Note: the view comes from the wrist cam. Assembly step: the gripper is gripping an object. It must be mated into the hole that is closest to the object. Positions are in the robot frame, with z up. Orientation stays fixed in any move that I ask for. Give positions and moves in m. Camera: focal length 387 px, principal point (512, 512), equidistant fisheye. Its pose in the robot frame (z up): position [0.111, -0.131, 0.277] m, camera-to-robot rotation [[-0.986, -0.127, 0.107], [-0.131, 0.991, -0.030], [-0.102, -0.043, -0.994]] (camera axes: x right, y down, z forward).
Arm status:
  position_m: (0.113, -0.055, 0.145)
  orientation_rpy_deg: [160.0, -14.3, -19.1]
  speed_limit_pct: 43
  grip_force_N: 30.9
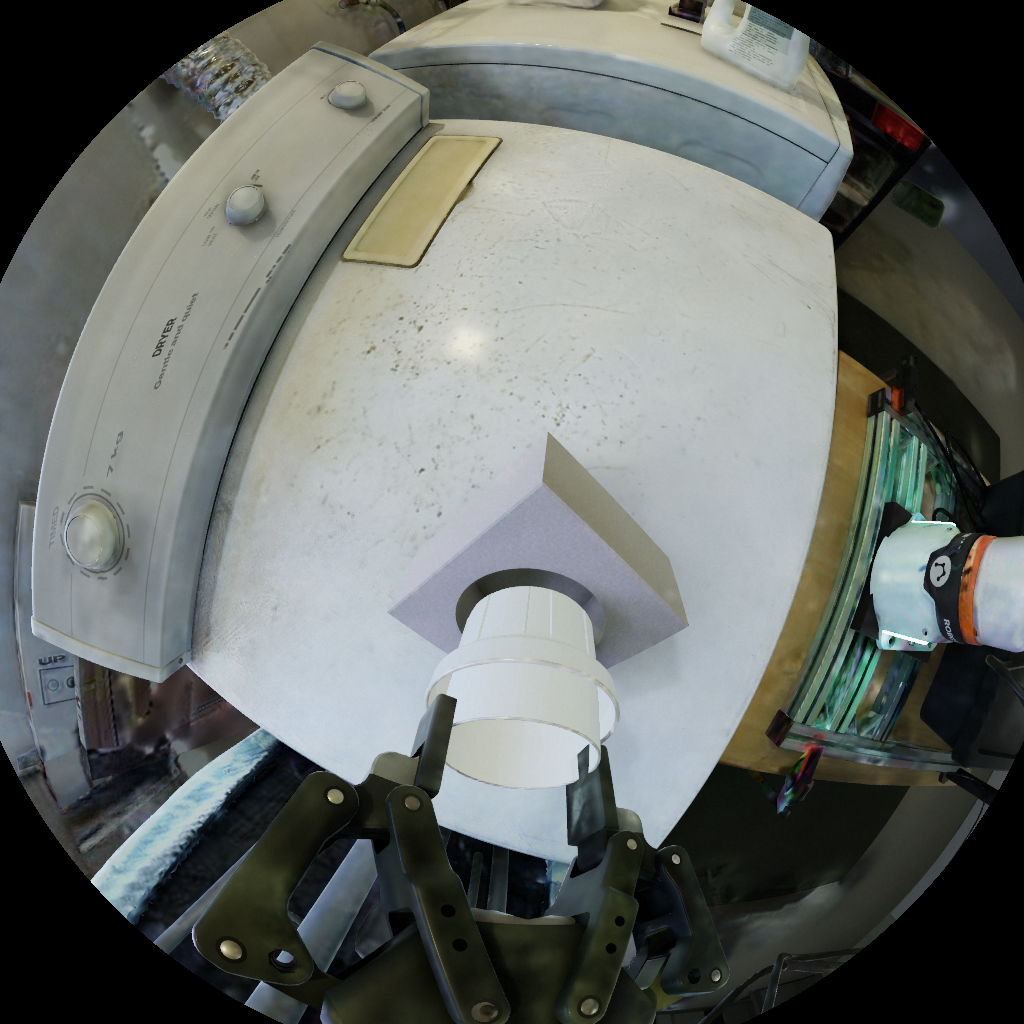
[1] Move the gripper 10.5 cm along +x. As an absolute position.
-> (0.218, -0.055, 0.145)
